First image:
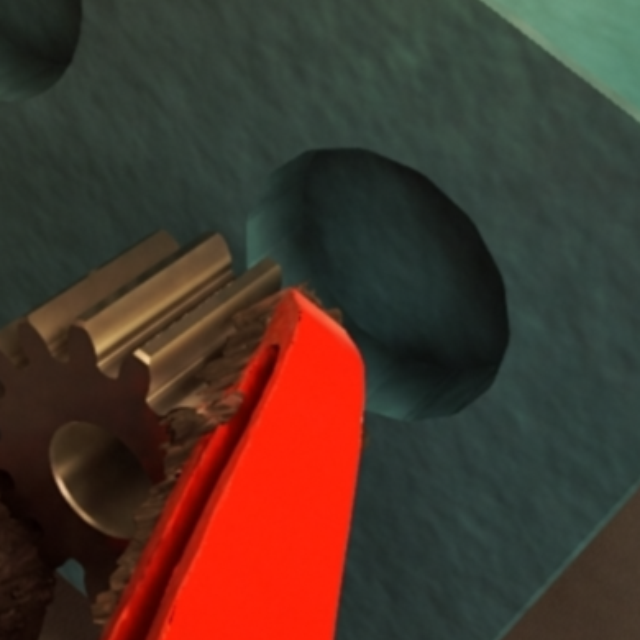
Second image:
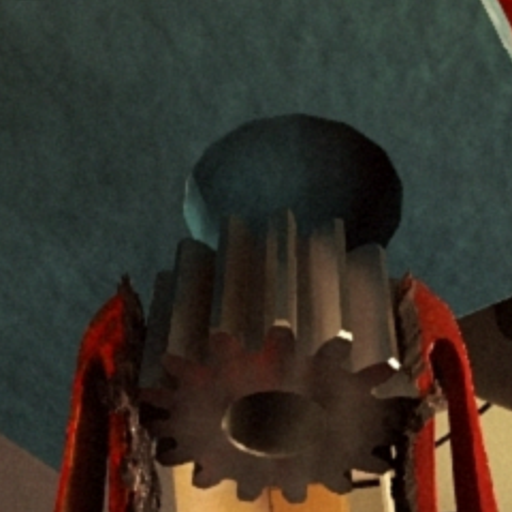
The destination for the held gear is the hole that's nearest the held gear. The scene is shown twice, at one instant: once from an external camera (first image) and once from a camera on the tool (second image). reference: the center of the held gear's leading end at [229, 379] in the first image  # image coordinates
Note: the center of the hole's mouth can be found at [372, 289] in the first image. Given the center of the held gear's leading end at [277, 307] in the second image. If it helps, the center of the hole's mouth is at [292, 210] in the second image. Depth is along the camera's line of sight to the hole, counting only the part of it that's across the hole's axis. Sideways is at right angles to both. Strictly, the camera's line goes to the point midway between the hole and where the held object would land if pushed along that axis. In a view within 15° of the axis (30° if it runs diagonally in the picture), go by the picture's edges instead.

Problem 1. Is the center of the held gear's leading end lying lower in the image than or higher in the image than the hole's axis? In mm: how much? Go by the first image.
3.4 mm higher

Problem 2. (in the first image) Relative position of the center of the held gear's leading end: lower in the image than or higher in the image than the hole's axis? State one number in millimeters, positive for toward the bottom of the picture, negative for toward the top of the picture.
-3.4

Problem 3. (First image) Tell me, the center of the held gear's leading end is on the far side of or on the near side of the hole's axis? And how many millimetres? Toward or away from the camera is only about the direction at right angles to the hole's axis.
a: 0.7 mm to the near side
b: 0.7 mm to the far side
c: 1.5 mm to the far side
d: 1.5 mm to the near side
c

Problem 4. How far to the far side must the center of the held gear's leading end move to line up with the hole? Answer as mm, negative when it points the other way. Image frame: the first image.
-1.5
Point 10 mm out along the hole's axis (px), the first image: [334, 322]
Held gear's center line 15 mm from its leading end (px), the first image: [157, 437]
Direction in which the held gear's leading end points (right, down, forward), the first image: [0.52, -0.46, 0.72]
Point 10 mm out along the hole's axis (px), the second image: [292, 243]
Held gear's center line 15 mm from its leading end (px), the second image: [276, 373]
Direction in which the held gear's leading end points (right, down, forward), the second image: [0.04, -0.71, 0.71]
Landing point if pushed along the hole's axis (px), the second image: [279, 199]
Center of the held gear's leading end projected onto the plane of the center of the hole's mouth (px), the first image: [350, 276]
